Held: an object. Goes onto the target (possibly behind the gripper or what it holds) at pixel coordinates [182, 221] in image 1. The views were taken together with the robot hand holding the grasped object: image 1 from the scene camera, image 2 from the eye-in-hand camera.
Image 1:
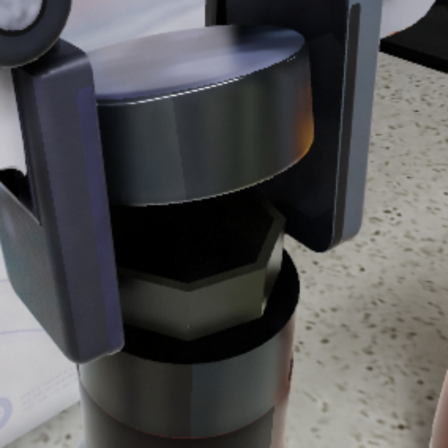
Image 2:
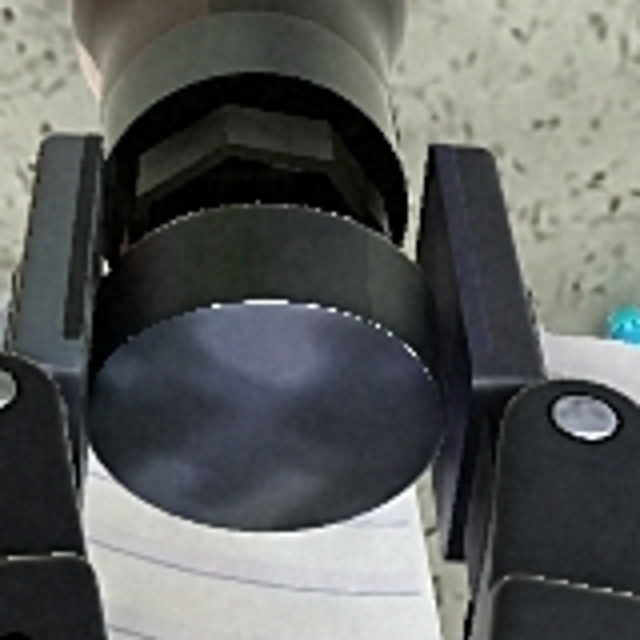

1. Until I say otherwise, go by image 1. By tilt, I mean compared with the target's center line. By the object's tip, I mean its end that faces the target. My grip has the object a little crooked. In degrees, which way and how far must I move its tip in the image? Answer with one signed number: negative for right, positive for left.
7°
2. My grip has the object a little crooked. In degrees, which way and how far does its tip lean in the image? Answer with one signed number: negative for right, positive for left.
-7°
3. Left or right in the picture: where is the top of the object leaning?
Left
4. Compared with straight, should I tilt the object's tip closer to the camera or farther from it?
Farther from the camera.
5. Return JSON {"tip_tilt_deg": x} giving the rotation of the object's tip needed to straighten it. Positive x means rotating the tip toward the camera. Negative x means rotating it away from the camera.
{"tip_tilt_deg": -13}
